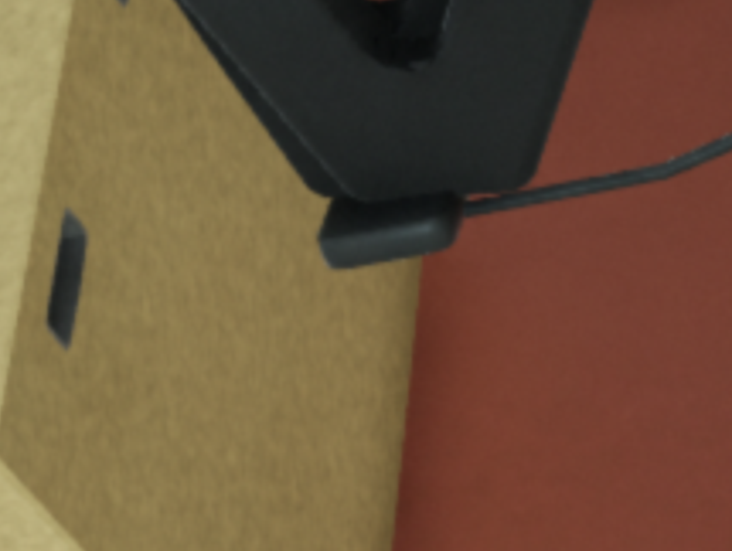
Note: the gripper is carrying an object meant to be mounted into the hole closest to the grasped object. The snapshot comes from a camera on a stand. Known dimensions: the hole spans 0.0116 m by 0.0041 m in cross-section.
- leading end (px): (330, 224)
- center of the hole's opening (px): (67, 279)
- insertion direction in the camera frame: [-0.84, 0.16, 0.52]
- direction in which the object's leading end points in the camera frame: [-0.87, 0.17, 0.47]
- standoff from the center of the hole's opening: 24 mm
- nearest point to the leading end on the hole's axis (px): (331, 227)
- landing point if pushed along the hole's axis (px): (67, 276)
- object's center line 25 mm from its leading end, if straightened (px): (631, 165)
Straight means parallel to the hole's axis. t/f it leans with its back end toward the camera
false
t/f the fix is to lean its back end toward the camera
true
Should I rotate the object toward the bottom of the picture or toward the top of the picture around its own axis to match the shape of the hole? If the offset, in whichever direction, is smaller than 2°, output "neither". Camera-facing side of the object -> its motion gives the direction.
down
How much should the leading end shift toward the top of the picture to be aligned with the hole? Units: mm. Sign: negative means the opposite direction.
0
